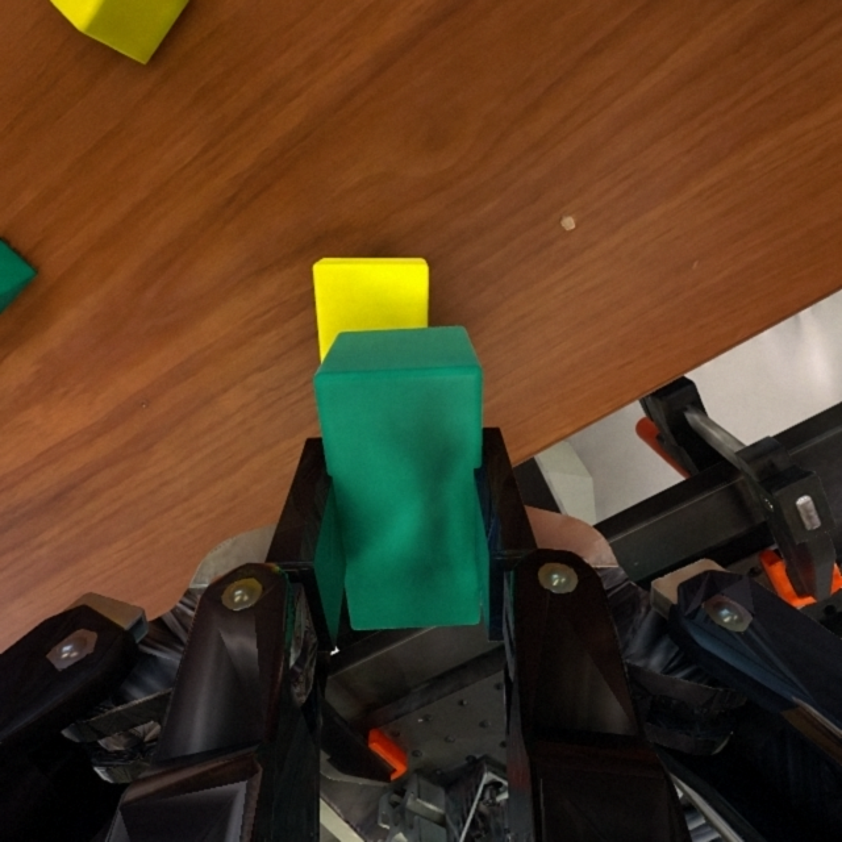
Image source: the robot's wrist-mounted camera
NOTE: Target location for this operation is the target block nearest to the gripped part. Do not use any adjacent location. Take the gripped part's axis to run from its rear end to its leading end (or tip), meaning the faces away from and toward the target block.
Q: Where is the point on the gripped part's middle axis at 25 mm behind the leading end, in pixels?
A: [408, 504]
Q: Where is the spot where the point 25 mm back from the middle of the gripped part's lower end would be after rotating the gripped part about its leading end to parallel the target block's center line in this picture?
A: [408, 504]
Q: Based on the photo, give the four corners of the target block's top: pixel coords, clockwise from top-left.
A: [310, 262], [429, 263], [425, 547], [335, 548]
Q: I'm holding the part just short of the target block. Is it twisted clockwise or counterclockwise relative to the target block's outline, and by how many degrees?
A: Counterclockwise, 3 degrees.
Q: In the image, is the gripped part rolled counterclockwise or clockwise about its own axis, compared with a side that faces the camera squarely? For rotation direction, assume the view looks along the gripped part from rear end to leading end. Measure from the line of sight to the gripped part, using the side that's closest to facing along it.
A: counterclockwise
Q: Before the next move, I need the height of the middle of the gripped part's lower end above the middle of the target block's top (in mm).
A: 19 mm
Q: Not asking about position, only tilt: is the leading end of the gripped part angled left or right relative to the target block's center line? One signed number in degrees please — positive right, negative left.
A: 0
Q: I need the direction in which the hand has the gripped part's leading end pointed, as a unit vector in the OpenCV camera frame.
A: [-0.02, -0.42, 0.91]
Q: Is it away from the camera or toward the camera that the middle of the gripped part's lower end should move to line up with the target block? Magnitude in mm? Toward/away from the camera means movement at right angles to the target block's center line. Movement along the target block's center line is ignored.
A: away, 4 mm
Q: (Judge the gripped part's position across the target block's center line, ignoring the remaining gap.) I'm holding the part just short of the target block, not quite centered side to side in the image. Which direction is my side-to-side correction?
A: Leftward.
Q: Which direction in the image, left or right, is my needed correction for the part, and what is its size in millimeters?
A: Left, 9 mm
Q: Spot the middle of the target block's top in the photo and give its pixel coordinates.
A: [376, 425]
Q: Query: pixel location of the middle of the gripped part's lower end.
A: [408, 445]
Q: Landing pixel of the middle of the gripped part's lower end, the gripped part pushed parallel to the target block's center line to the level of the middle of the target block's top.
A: [409, 414]
